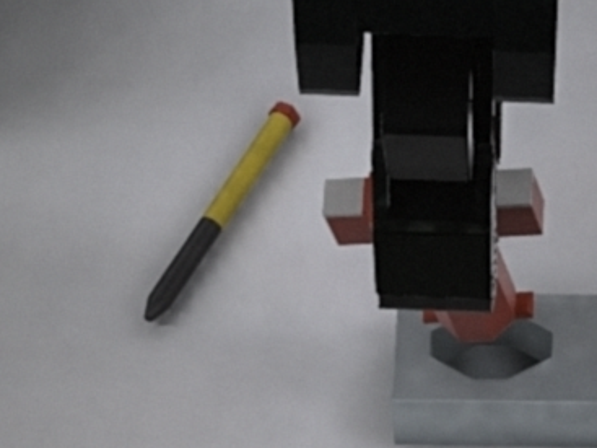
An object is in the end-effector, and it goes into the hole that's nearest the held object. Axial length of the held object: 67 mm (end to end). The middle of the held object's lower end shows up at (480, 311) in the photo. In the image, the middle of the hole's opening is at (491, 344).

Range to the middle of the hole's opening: 95.3 cm
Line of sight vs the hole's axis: 38°
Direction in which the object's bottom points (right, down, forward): [0.24, 0.42, 0.87]

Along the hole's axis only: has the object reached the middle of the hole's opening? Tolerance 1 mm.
No
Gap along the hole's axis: 0.0109 m
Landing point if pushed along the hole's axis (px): (481, 337)

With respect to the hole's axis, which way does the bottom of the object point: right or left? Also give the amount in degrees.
10° right

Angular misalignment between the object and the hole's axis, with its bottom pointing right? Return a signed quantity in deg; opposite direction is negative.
10

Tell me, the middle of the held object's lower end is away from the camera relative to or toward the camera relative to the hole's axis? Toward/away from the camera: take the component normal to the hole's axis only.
Away

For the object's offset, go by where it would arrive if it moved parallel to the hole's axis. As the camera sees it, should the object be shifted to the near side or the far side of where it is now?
the near side

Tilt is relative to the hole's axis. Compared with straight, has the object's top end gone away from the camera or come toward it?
Toward

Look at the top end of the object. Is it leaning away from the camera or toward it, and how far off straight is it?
Toward the camera, 11 degrees
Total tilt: 15°
